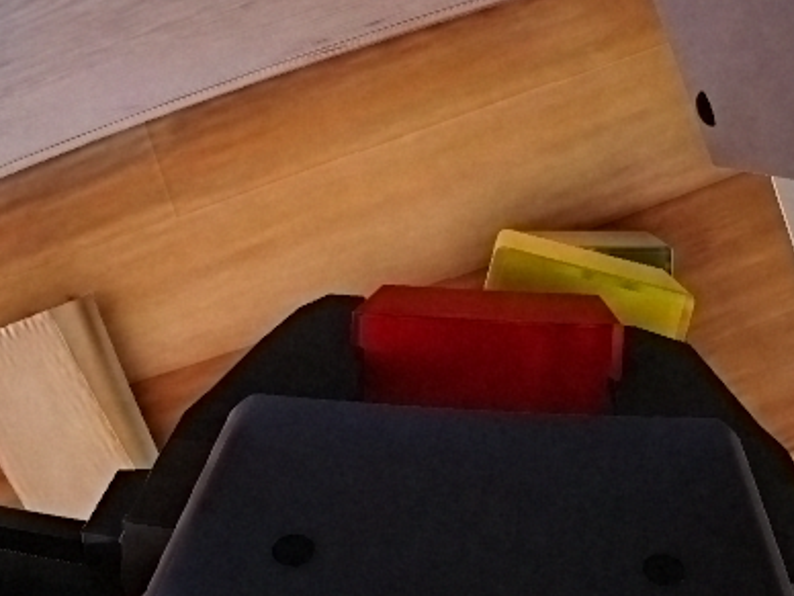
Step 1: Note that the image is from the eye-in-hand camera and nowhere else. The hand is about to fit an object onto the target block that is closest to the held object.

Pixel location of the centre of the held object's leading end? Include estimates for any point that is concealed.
(485, 391)

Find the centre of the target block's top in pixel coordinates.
(570, 371)

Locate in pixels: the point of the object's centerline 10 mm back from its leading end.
(484, 408)

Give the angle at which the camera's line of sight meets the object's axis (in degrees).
12°

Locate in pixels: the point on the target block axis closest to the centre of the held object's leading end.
(572, 378)

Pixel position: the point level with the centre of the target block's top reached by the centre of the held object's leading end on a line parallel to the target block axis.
(486, 384)

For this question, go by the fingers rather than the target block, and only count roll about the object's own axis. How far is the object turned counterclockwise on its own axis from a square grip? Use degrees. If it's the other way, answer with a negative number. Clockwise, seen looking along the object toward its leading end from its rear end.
0

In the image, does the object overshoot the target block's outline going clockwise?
No.

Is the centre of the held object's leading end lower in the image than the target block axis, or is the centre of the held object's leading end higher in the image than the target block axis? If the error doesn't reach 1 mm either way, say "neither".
Lower

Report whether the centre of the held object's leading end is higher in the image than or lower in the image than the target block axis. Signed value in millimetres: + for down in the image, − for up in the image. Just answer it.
1.9

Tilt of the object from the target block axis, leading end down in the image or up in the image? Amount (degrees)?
Down, 2°
